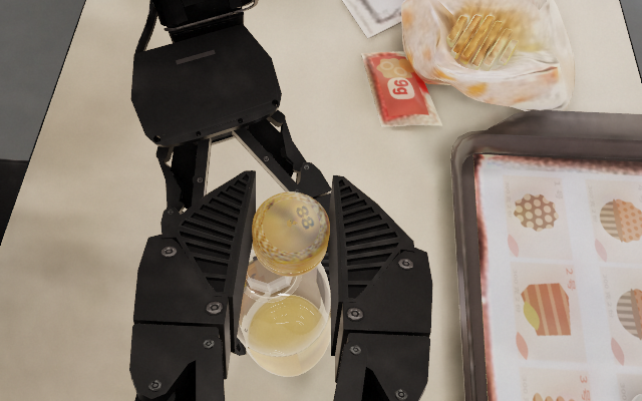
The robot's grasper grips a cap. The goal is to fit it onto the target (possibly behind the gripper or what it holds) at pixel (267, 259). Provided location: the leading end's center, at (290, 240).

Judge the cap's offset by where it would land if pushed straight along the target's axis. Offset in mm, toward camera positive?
3 mm

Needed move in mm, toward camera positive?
-3 mm

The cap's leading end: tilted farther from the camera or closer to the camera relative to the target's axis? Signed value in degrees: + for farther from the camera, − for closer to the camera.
+1

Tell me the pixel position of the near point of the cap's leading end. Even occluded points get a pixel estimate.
(298, 275)

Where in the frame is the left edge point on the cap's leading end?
(253, 248)

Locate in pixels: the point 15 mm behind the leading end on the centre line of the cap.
(291, 226)

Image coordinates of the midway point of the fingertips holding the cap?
(292, 201)

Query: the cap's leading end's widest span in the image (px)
75 px

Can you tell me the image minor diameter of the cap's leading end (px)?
70 px

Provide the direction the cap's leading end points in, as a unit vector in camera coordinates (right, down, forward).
[-0.08, 0.43, 0.90]

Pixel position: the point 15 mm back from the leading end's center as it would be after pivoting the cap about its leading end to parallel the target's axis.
(287, 226)

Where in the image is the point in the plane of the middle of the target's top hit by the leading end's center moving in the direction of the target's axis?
(293, 260)

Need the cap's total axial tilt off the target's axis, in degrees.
5°
